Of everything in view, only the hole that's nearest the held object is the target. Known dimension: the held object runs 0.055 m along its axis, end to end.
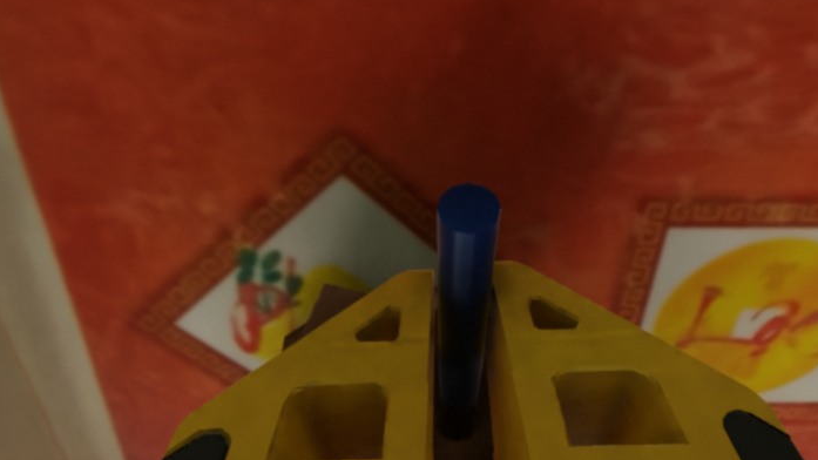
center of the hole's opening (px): (457, 419)
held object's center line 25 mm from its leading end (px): (462, 329)
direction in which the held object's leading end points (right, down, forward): [0.02, 0.59, 0.80]
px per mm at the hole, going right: 5.8
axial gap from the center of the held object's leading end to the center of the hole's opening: 2.2 mm
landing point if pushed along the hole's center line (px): (458, 400)
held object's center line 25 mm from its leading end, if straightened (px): (473, 313)

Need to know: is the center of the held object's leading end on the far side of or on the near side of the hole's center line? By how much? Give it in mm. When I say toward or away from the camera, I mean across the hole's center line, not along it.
3.6 mm to the far side

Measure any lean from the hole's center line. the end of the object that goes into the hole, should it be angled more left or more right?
left

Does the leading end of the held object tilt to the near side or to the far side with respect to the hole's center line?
far side
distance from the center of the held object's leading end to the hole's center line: 3.6 mm
